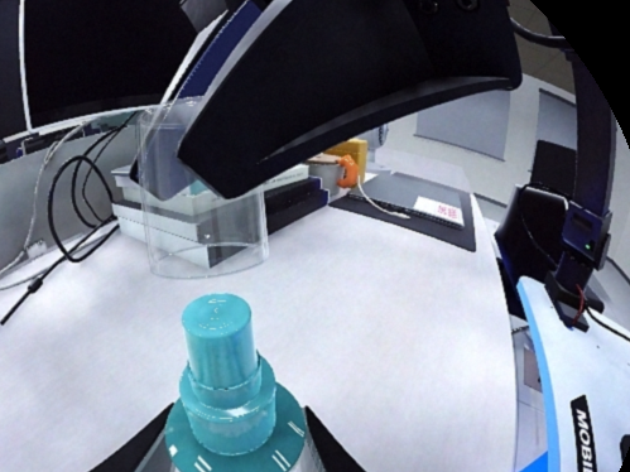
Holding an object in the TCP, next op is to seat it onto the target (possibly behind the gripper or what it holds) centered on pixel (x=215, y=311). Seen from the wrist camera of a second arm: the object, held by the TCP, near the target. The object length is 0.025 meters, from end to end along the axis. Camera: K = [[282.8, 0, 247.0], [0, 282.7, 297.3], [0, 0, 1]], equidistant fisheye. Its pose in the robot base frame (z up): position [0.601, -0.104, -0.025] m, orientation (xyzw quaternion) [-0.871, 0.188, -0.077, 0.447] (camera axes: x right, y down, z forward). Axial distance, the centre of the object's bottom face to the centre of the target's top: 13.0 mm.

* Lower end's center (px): x=209, y=259
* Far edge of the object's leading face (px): x=207, y=246
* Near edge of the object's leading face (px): x=211, y=278
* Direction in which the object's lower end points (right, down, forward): [0.07, 0.91, 0.40]
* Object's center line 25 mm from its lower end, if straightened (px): x=194, y=108
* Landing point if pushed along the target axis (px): x=216, y=317
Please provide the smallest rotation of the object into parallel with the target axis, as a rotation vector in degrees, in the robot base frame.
[12, -3, 0]
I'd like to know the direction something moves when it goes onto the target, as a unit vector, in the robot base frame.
[0.00, 0.00, -1.00]
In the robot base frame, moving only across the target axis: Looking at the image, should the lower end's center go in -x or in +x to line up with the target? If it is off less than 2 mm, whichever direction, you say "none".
none
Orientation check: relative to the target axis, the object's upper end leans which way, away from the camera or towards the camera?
Away
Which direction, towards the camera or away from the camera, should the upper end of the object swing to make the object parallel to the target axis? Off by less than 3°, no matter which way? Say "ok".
Towards
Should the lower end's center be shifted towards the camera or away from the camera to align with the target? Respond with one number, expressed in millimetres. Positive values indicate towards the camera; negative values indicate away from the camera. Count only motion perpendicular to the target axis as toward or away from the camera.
-1.7
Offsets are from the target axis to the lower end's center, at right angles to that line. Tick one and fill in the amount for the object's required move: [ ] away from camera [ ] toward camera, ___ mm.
Away from camera, 1.7 mm
